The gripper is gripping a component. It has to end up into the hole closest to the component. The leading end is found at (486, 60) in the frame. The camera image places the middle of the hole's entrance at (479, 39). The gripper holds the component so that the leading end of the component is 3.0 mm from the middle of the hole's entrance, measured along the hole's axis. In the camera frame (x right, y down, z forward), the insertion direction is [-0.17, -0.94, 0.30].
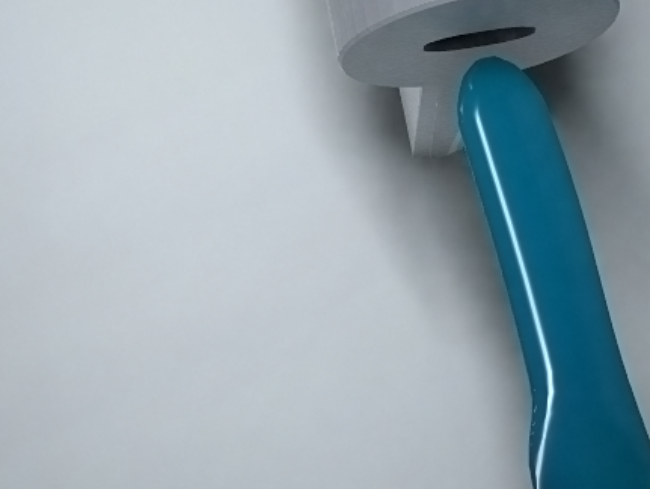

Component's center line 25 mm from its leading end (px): (537, 236)
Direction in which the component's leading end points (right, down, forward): [-0.23, -0.89, 0.39]
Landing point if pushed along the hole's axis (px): (481, 38)
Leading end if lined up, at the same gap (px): (484, 61)

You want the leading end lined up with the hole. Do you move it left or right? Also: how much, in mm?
0 mm

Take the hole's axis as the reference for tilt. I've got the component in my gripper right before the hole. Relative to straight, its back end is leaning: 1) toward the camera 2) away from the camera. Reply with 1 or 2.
1

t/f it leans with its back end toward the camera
true

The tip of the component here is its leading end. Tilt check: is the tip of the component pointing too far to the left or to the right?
left
